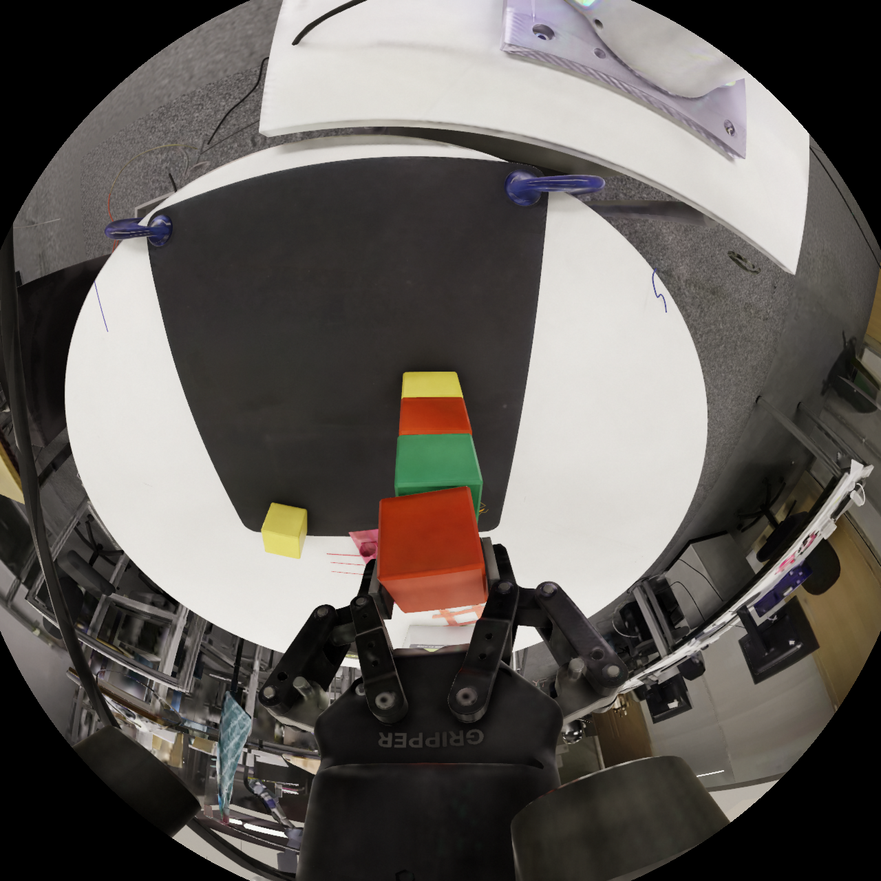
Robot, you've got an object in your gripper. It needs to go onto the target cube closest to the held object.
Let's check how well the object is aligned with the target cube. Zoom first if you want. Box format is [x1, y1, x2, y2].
[290, 440, 490, 640]
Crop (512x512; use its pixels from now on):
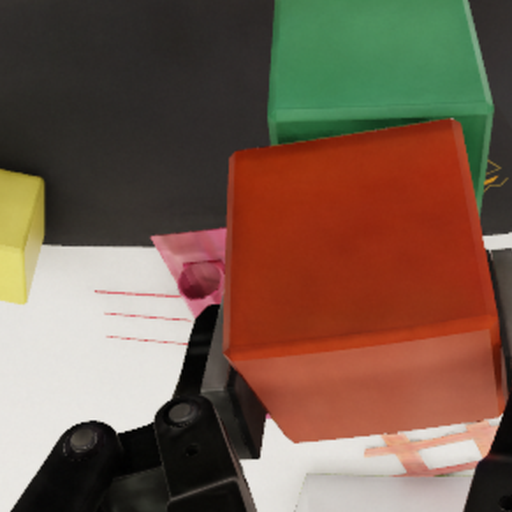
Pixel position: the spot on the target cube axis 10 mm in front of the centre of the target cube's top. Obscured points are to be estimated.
(384, 222)
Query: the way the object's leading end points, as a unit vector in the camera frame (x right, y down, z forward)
[-0.08, -0.65, 0.75]
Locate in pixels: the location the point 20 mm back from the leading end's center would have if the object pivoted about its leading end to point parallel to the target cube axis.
(366, 266)
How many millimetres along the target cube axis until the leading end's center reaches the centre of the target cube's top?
2 mm
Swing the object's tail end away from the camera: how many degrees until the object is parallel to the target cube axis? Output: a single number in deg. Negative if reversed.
-5
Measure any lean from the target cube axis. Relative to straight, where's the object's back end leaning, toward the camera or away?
It's leaning away from the camera.
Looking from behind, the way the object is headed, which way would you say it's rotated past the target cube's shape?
Counterclockwise.
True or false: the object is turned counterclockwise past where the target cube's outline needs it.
True
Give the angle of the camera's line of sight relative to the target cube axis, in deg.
49
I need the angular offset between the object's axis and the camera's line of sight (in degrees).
54
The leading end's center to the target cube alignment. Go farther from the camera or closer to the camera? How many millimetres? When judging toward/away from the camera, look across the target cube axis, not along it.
0 mm
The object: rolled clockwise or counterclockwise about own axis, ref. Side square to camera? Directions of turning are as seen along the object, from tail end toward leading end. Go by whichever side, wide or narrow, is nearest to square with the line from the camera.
counterclockwise
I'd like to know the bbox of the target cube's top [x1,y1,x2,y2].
[270, 110, 493, 254]
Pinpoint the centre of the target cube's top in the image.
(381, 189)
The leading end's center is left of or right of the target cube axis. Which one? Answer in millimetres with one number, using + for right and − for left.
-5
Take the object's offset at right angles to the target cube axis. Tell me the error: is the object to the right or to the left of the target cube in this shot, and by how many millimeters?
To the left, 5 millimeters
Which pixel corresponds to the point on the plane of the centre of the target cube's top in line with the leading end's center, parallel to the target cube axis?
(361, 189)
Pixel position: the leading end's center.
(361, 197)
